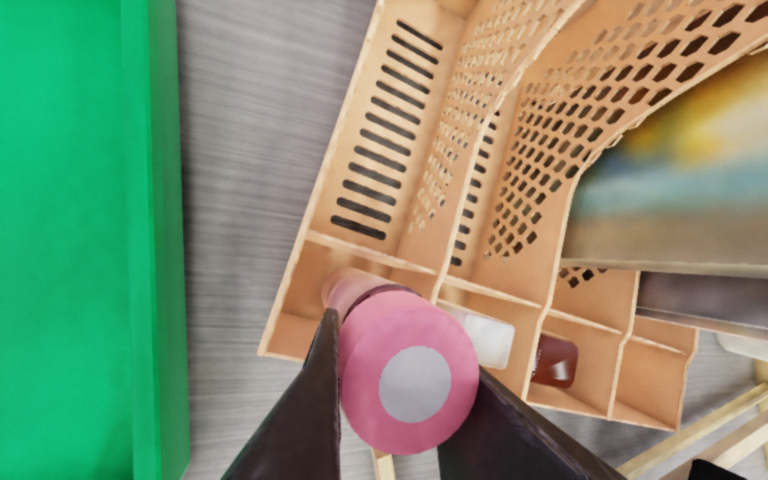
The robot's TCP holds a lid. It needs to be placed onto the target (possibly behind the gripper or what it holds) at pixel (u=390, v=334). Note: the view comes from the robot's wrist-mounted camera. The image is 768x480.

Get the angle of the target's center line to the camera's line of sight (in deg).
25
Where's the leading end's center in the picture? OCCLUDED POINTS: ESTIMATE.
[393, 348]
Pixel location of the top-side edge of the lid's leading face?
[394, 290]
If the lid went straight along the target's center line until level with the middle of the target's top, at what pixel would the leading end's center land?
[387, 342]
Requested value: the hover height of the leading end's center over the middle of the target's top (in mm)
7.8
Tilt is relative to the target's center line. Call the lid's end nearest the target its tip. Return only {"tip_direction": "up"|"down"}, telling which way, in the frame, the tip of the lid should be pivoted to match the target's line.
{"tip_direction": "down"}
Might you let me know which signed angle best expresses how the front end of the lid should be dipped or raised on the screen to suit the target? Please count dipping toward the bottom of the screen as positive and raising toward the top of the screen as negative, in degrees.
+2°
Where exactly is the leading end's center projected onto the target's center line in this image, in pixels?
[396, 340]
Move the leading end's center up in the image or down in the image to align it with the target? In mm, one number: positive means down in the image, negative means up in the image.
-2.9
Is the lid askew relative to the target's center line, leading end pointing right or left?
right
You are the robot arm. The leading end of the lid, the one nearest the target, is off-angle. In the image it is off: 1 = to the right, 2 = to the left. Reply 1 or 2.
1
